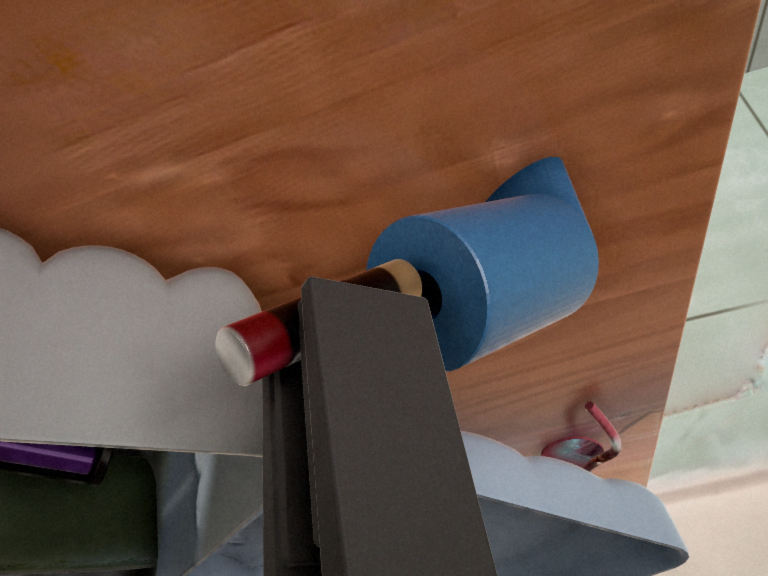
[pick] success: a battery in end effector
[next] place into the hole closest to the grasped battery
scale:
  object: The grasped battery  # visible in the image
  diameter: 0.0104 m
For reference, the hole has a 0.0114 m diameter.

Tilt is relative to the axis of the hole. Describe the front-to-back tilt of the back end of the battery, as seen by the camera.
Leaning away from the camera
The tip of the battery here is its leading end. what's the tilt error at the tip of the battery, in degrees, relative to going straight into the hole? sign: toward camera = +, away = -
+2°
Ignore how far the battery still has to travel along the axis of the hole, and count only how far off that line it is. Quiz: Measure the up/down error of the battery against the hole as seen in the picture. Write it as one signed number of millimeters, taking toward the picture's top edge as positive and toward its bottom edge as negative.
+3.9 mm
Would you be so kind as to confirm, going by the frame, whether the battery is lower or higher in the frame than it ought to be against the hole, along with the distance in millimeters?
Higher, 3.9 mm
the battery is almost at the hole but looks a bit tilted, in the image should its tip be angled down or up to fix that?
its tip should be angled down.
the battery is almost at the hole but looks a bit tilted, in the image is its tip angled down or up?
its tip is angled up.
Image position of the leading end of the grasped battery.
(408, 280)
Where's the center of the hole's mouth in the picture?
(421, 295)
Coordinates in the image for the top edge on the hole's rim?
(413, 270)
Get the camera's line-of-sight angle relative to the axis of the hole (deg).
43
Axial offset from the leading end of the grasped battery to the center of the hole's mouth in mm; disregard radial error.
3.0 mm
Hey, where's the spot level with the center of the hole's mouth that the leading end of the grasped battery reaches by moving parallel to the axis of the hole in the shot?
(417, 277)
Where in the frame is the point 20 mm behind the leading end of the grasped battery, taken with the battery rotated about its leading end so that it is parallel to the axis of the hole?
(339, 300)
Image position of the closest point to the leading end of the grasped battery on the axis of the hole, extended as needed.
(412, 298)
